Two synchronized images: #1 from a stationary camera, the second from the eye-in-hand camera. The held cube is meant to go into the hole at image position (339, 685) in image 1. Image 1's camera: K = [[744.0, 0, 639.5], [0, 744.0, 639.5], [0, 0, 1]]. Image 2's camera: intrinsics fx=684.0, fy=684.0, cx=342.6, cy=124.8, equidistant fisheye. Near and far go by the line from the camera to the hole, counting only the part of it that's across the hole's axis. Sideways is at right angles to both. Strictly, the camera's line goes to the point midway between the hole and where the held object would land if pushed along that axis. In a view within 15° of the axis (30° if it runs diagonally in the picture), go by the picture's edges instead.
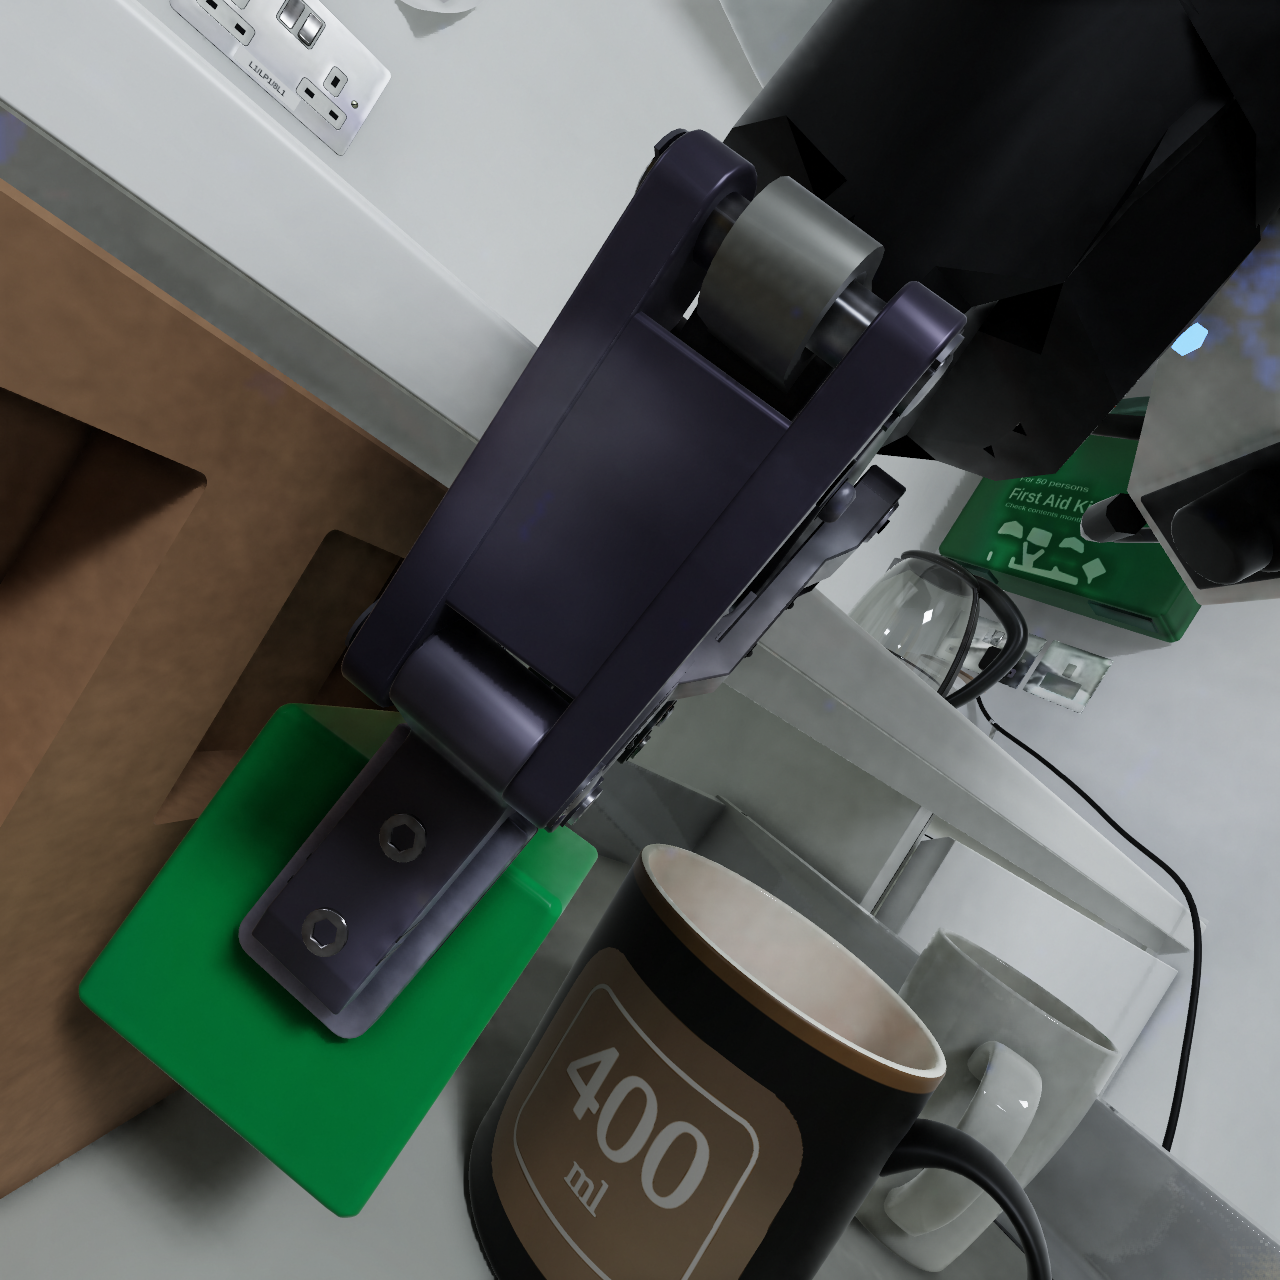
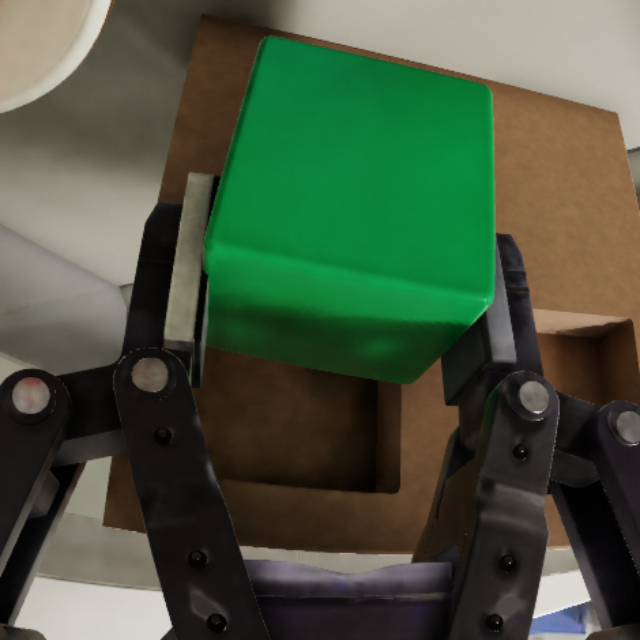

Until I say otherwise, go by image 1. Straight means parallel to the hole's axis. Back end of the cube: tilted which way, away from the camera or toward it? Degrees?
Away from the camera, 6.1°
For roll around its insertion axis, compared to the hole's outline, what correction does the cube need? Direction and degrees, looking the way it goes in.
Counterclockwise 5.2°
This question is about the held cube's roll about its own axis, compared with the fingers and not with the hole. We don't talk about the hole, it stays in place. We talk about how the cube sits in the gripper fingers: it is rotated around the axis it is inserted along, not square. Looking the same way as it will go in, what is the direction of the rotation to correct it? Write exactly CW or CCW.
CCW
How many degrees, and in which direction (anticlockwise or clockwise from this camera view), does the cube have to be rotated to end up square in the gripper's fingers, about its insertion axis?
6.8°, anticlockwise
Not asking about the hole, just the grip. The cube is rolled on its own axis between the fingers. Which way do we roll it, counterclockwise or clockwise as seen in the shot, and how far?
Counterclockwise, 6.8°
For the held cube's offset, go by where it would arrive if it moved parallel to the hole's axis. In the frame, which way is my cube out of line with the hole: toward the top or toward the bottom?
bottom
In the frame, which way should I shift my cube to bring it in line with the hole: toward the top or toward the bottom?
top
